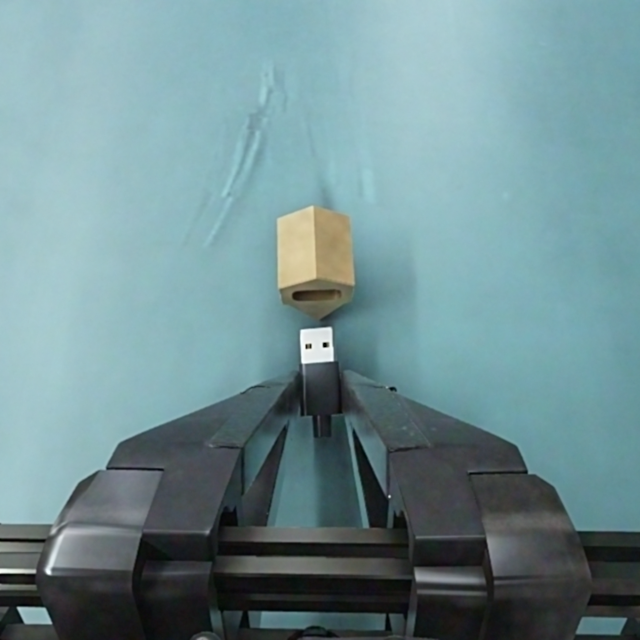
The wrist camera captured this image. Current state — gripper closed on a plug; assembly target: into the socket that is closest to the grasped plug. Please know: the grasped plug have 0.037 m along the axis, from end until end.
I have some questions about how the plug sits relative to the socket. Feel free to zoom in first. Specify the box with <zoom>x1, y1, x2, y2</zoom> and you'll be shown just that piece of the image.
<zoom>200, 260, 430, 490</zoom>
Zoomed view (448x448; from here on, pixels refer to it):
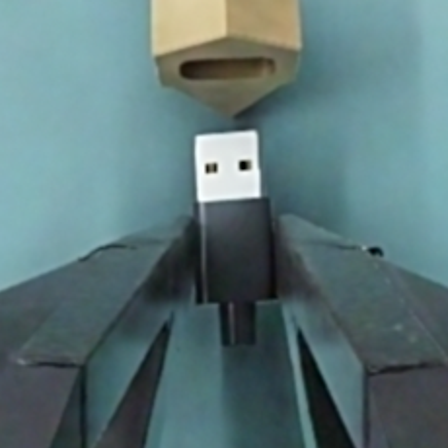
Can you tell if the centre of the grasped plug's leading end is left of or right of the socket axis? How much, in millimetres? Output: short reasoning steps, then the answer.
Leading end at [228, 136], socket at [227, 69]
Gap along the axis ≈ 9.9 mm
Pushed straight in, it lands at [226, 85]
Its miss has a component of 1.2 px left
Scale that way ≈ 5.52 px/mm
Offset = 1.2 / 5.52 = 0.2 mm
Answer: 0.2 mm left
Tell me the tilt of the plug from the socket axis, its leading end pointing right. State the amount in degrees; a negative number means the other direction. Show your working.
Leading end at [228, 136]
30 mm back along its center line: [237, 304]
If it were straight, that would be at [235, 303]
The difference has a component of 1.7 px right
At about 5.8 px/mm, that's 1.7 / 5.8 = 0.3 mm
Its rear end leans asin(0.3 / 30) = 1° that way, so its leading end points left
Answer: -1
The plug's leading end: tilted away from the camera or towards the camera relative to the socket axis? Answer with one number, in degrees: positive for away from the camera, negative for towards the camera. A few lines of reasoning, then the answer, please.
If it were straight, the plug would be seen about 72° from end-on
It's seen about 77° from end-on
Its rear end leans 77 - 72 = 5° away from the camera, so its leading end points towards the camera
Answer: -5
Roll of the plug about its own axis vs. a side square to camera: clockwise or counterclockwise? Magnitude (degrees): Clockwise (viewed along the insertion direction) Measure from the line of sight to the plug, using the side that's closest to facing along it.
10° counterclockwise
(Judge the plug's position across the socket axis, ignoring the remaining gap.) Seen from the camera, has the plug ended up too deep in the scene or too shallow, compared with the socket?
Too deep
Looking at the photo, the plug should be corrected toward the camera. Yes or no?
Yes
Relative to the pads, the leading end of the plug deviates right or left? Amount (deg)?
3° left
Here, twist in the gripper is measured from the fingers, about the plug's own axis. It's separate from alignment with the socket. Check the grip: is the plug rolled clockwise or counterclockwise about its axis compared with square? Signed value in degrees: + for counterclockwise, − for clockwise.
+9
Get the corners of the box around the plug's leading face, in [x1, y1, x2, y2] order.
[193, 130, 263, 141]
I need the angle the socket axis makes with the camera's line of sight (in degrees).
68
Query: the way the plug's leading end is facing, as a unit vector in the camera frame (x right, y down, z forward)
[-0.05, -0.97, 0.24]
